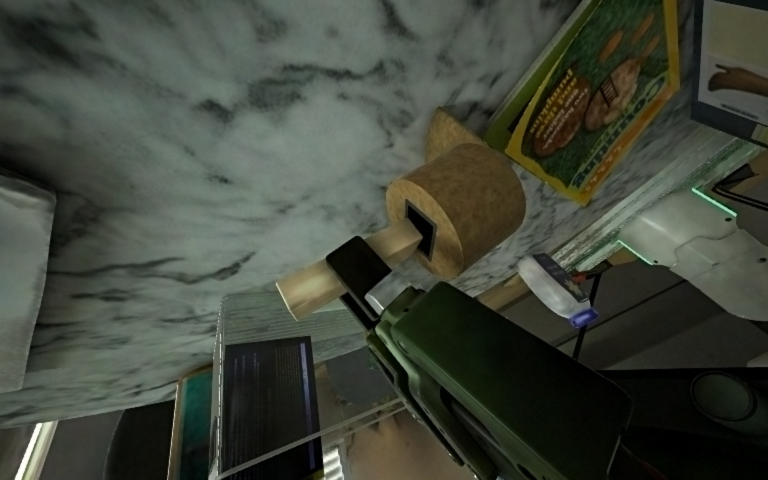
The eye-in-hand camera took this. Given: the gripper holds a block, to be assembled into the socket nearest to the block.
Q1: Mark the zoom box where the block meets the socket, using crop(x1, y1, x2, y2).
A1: crop(300, 170, 490, 360)
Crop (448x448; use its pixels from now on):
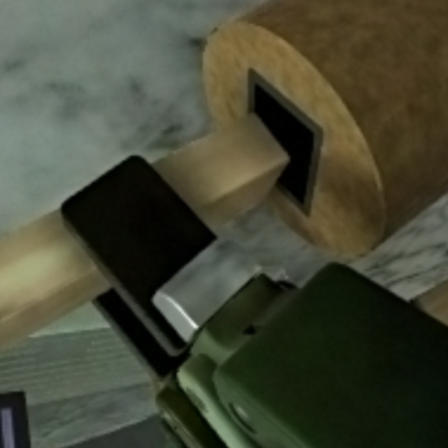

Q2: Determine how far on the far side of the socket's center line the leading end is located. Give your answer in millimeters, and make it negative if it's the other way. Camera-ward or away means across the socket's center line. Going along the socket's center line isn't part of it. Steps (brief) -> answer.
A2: Leading end at (259,158), socket at (280,146)
Gap along the axis ≈ 3.3 mm
Pushed straight in, it lands at (269,152)
Its miss has a component of 12.0 px away from the camera
Scale that way ≈ 1.67 px/mm
Offset = 12.0 / 1.67 = 7.2 mm
Final answer: 7.2

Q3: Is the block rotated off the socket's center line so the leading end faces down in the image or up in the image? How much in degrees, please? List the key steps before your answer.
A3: Leading end at (259,158)
50 mm back along its center line: (86,251)
If it were straight, that would be at (92,268)
The difference has a component of 17.2 px up in the image
At about 4.41 px/mm, that's 17.2 / 4.41 = 3.9 mm
Its back end leans asin(3.9 / 50) = 4° that way, so its leading end points down in the image
Final answer: Down, 4 deg

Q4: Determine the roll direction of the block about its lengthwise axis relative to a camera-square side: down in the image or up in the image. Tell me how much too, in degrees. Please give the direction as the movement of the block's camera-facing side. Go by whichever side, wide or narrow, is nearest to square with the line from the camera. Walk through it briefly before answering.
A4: Across its leading end, its midline runs from (243,136) to (277,181)
Square to the camera, that would run from (246,132) to (273,184)
So it's rolled about 18° up in the image
Final answer: Up, 18 deg

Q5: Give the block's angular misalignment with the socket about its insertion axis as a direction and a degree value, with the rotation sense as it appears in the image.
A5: clockwise 13 deg

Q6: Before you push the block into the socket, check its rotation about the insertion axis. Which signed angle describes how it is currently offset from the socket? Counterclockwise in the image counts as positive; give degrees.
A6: -13°

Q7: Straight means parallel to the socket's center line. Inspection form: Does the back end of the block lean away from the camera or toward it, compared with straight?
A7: The back end leans 6° toward the camera.

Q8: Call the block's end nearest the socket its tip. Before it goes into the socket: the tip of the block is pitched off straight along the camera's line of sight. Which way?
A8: Away from the lens
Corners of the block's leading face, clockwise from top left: (254,110), (292,158), (264,201), (232,159)
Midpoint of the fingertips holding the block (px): (98,213)
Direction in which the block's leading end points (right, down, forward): [0.82, -0.42, 0.39]
